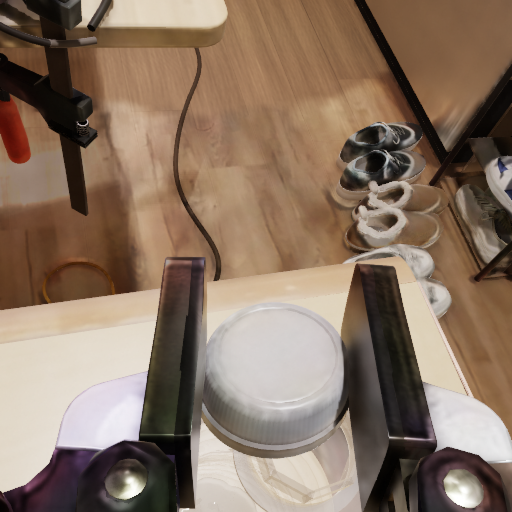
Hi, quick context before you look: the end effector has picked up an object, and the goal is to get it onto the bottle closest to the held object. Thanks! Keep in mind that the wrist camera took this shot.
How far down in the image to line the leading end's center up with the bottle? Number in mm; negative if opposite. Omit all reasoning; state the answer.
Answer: 4.3
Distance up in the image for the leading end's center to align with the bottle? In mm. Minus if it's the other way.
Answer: -4.3
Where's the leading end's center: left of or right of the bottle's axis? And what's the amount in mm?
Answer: 12.1 mm left
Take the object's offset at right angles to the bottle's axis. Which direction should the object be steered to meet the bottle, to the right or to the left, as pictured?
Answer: It should be steered to the right.
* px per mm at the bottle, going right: 4.5
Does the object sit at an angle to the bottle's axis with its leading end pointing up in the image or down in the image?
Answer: down
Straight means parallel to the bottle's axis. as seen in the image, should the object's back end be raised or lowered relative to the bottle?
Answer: it should be lowered.
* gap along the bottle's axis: 15.5 mm
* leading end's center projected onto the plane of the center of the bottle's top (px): [257, 412]
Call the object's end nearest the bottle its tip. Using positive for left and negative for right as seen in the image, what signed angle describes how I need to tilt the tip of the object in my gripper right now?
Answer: 8°
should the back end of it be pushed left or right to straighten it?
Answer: right
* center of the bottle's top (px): [312, 435]
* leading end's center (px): [273, 388]
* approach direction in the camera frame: [-0.19, 0.53, 0.83]
